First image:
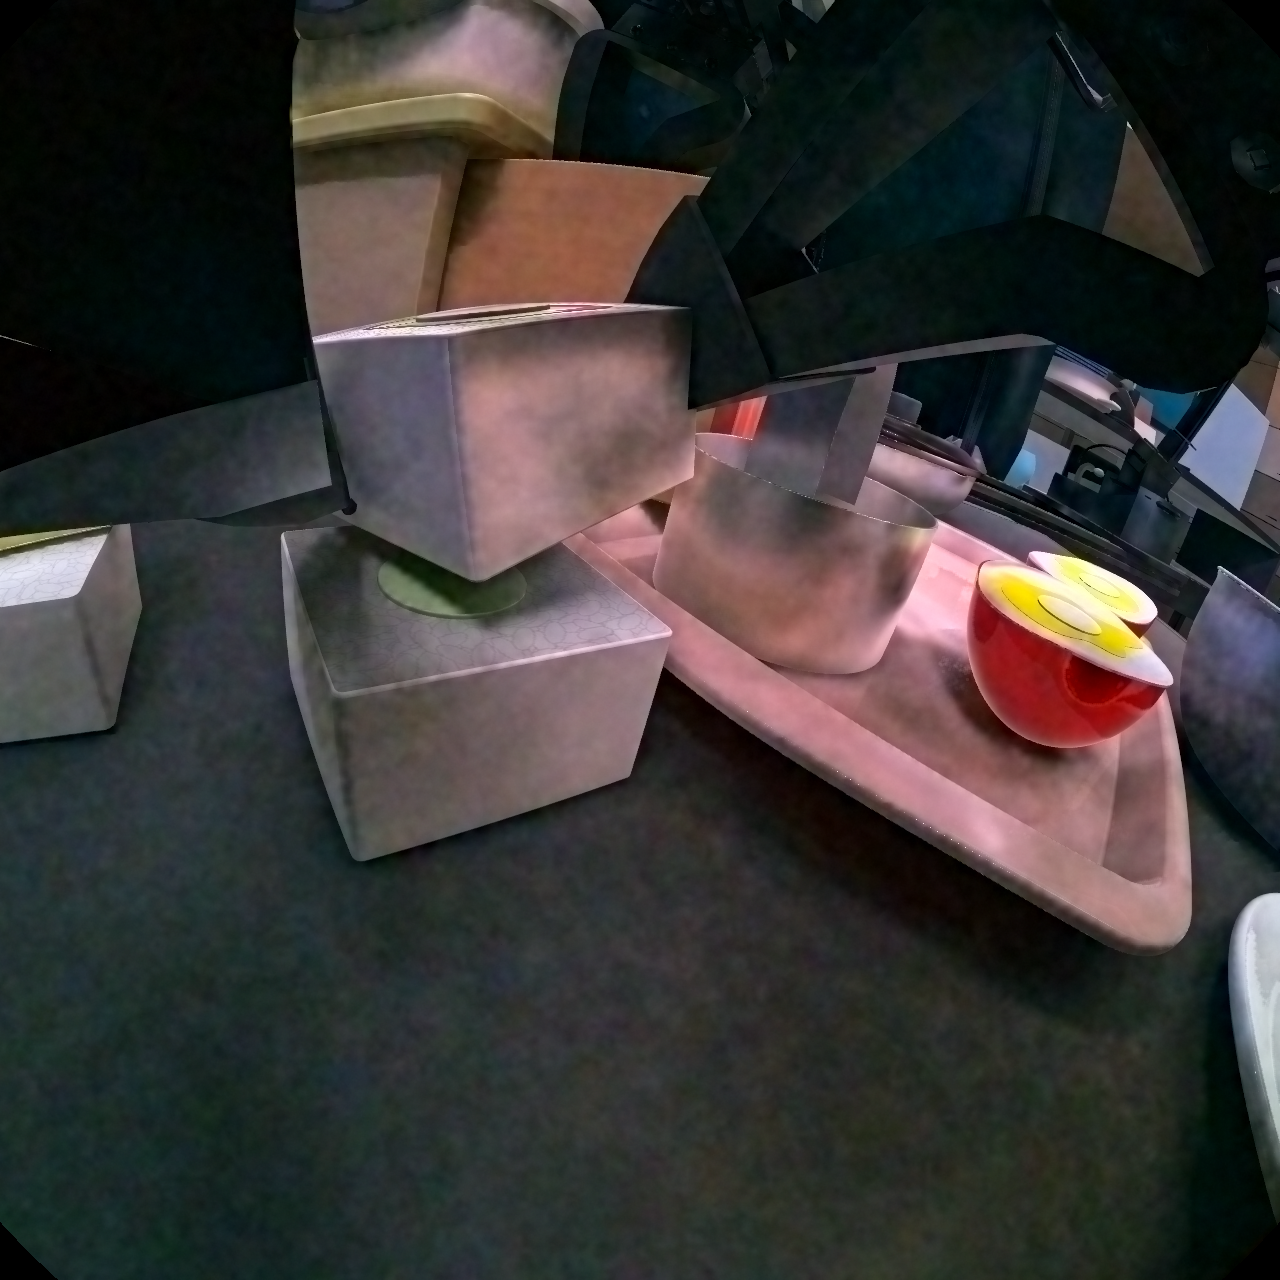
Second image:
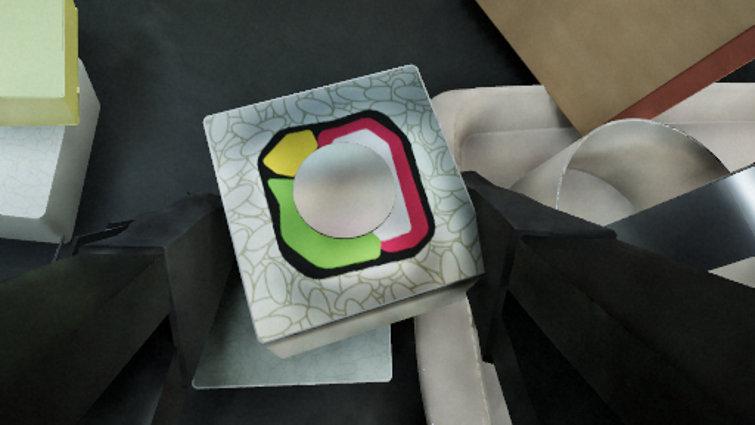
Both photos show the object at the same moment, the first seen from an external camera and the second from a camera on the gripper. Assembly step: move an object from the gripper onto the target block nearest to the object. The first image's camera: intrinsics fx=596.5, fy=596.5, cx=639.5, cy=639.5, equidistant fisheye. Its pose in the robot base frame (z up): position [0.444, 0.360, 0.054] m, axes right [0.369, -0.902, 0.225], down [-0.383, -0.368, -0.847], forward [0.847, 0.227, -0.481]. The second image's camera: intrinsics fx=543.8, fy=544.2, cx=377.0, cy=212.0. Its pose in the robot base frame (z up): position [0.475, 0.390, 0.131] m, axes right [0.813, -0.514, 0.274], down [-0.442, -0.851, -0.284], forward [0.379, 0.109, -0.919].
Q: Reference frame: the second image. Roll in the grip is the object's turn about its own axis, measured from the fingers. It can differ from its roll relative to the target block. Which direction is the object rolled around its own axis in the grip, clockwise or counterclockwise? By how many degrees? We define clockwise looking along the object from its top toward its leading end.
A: Counterclockwise, 16°
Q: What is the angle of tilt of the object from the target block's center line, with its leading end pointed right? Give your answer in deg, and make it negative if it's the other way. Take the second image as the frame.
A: +13
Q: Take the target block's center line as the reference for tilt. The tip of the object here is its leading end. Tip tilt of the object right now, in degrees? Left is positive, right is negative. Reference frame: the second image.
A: -13°
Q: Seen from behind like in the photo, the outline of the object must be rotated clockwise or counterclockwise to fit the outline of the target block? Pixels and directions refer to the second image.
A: clockwise
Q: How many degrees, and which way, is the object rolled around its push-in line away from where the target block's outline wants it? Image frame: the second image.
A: 15° counterclockwise.
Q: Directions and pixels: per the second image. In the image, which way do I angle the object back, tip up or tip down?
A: Tip up
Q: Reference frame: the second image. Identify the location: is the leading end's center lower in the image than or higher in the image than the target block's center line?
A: Higher
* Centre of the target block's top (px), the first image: [458, 571]
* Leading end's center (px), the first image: [497, 491]
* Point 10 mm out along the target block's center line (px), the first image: [467, 489]
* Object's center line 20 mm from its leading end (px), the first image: [484, 339]
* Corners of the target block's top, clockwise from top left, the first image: [278, 526], [528, 509], [680, 628], [331, 692]
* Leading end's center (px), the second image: [346, 235]
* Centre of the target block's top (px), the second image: [298, 287]
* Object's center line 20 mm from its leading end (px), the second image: [345, 197]
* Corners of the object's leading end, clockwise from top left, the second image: [231, 175], [403, 128], [468, 299], [279, 360]
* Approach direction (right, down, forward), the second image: [-0.27, 0.28, 0.92]
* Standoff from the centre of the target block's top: 6.5 mm
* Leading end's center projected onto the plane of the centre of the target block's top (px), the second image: [339, 242]
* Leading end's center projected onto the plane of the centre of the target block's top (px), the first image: [490, 536]
